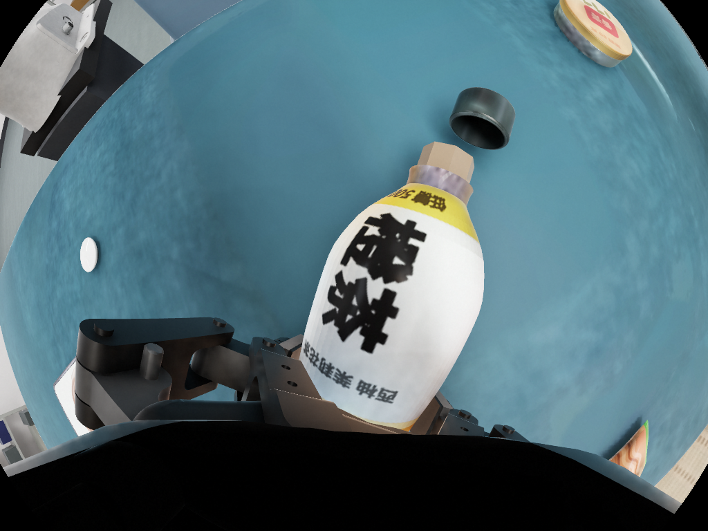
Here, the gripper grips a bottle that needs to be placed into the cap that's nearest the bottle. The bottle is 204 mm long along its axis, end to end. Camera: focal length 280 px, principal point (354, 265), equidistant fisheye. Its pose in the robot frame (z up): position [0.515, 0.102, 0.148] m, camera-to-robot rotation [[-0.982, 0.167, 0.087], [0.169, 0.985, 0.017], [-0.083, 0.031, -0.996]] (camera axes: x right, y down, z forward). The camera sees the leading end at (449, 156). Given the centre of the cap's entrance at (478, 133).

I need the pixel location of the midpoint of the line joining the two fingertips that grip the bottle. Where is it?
(360, 379)

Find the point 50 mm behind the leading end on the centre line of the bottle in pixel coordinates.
(412, 261)

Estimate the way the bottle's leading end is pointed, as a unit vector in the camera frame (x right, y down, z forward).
[0.36, -0.93, -0.05]

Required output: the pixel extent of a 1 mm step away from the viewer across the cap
1.1

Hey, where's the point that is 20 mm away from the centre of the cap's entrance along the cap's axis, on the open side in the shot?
(465, 168)

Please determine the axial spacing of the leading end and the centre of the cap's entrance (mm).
17.4 mm

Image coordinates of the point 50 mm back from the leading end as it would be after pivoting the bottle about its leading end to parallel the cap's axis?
(407, 258)

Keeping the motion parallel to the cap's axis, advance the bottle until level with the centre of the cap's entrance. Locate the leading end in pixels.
(460, 126)

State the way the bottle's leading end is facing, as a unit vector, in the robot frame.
[-0.51, -0.86, -0.01]

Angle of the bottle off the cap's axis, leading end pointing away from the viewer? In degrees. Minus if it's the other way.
0

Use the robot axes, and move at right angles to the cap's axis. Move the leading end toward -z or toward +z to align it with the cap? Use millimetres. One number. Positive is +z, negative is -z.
1.4

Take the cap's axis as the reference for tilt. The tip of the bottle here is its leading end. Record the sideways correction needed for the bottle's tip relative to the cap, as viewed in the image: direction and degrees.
Right, 3°

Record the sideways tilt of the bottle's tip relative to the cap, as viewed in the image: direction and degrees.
Left, 3°

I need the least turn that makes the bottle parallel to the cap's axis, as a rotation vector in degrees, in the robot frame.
[0, 0, -3]
